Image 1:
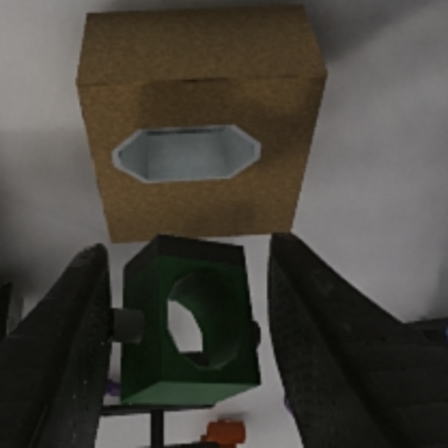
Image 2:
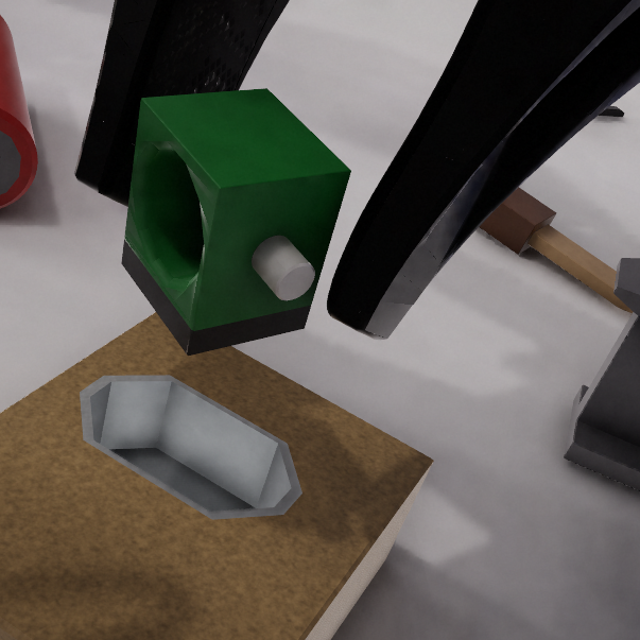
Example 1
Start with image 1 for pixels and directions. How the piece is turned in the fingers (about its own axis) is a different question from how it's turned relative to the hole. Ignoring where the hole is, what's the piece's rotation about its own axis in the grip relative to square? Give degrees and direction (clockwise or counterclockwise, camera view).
27° clockwise
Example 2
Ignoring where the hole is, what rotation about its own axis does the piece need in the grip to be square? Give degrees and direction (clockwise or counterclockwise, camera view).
27° counterclockwise
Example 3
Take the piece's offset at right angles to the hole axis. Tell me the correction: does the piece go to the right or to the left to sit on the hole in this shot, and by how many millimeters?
To the right, 2 millimeters
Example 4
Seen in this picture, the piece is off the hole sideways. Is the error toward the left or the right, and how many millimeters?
Toward the left, 2 mm
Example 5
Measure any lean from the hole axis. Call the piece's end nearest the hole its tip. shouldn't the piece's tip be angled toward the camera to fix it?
no
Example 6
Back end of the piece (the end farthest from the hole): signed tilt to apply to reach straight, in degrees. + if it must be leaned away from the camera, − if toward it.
-5°
